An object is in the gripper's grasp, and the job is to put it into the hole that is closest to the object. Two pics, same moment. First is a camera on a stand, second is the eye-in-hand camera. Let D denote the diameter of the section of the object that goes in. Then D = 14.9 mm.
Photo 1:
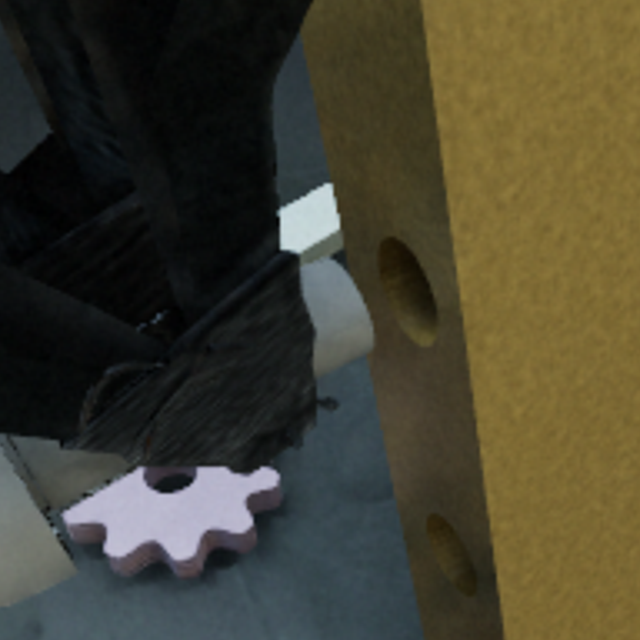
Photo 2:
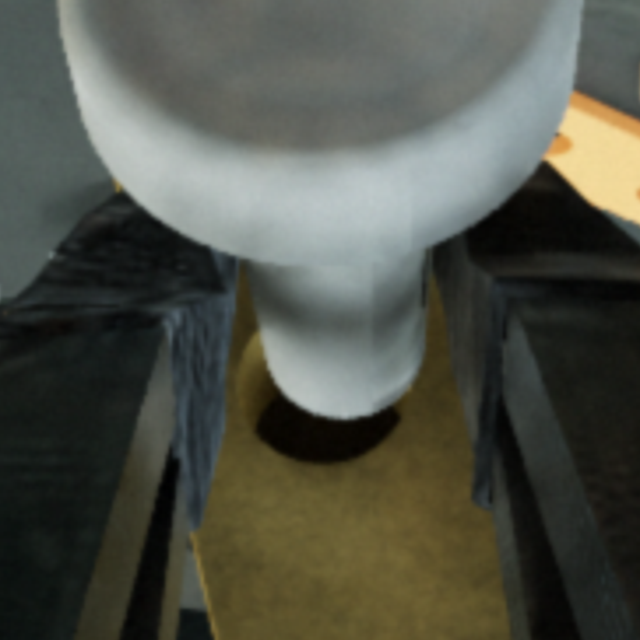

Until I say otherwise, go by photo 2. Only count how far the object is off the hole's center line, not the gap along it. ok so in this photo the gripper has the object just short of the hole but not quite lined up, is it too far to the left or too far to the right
too far to the right
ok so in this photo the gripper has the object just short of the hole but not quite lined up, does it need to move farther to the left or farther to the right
farther to the left
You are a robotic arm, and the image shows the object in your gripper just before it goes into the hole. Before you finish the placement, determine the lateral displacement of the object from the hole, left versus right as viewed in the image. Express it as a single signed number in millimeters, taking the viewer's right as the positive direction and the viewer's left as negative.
+2.1 mm
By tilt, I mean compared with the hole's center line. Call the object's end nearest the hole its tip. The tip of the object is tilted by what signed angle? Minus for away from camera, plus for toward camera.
+4°
